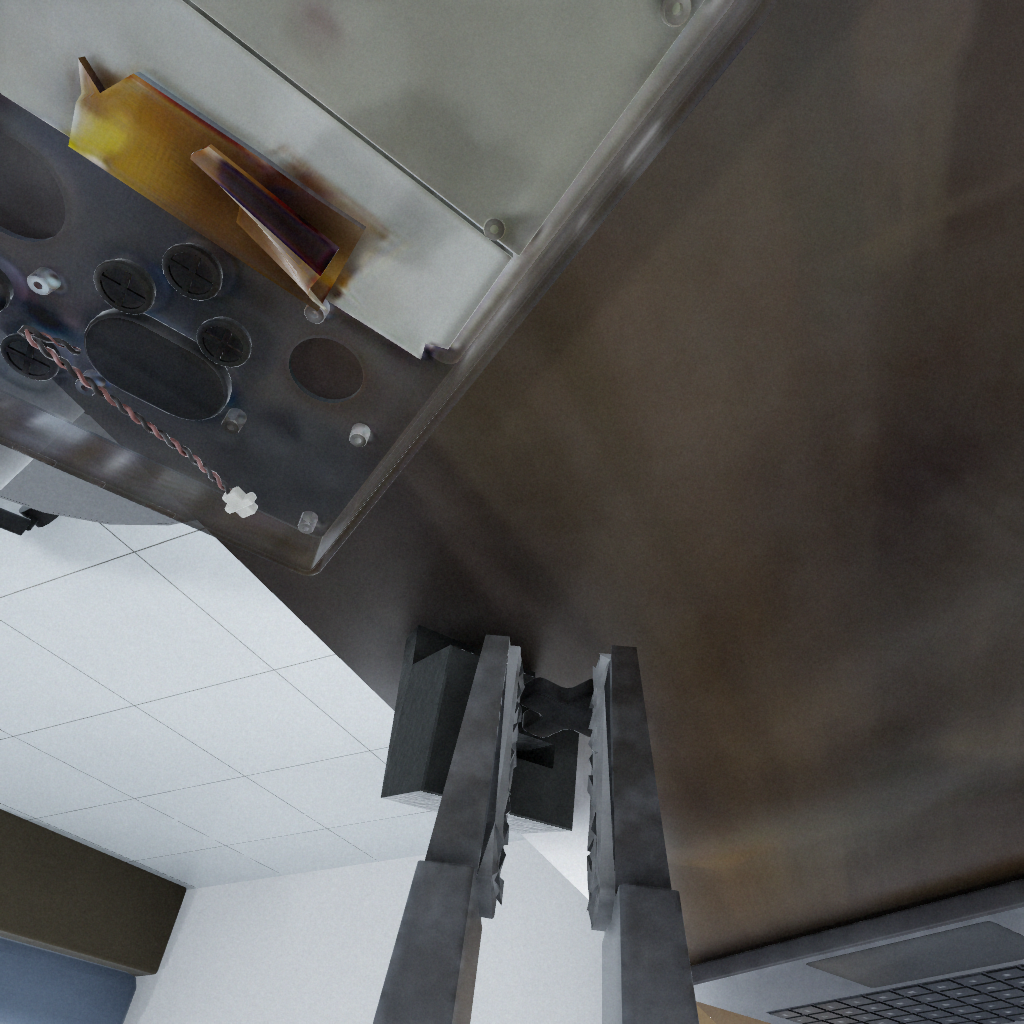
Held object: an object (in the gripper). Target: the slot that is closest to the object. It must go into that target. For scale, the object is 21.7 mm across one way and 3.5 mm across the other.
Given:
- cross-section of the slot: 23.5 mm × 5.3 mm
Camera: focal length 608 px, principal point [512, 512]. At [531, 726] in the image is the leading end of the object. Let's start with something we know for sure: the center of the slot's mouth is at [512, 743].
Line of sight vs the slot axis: 35.2°
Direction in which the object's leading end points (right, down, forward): [-0.66, 0.51, 0.55]
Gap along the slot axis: 9.3 mm
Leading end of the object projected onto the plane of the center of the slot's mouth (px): [506, 733]
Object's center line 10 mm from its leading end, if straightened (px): [560, 718]
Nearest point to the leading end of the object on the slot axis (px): [537, 737]
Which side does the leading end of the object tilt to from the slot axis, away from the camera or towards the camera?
Towards
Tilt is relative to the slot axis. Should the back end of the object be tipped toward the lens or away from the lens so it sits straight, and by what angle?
Toward the lens, 10.2°
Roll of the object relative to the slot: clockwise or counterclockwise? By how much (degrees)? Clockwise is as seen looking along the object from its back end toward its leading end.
2.6° clockwise
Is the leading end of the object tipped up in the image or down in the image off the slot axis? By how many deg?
7.3° down
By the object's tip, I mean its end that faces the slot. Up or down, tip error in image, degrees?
Down 7.3°
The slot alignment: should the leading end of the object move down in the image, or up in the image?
Down
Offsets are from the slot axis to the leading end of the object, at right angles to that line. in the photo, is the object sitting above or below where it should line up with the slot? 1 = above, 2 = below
1
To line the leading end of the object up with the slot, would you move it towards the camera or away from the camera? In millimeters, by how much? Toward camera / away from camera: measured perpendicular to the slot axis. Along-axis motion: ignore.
0.8 mm away
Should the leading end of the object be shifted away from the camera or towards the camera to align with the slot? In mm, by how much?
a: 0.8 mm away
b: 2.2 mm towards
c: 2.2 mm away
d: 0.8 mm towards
a
